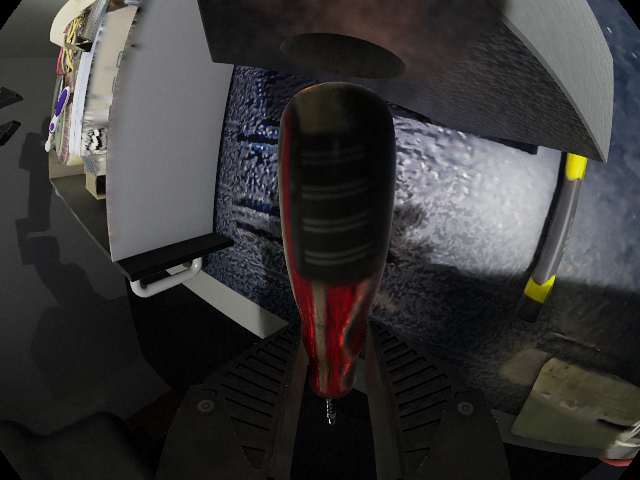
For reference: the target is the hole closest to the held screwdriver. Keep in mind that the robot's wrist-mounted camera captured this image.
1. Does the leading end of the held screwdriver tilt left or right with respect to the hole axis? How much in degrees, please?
left, 11°

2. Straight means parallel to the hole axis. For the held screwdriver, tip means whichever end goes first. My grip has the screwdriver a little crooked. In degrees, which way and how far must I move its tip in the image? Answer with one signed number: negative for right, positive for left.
-11°

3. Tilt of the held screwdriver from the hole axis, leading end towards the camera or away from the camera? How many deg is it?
towards, 5°

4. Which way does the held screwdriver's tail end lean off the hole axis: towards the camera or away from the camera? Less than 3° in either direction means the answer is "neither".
away

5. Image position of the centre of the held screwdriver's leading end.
x=336, y=82

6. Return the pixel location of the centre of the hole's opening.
x=343, y=59

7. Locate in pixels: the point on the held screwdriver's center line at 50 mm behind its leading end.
x=336, y=255

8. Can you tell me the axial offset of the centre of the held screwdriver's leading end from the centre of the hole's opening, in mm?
7.0 mm

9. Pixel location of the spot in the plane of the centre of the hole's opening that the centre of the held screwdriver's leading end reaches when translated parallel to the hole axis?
x=341, y=59
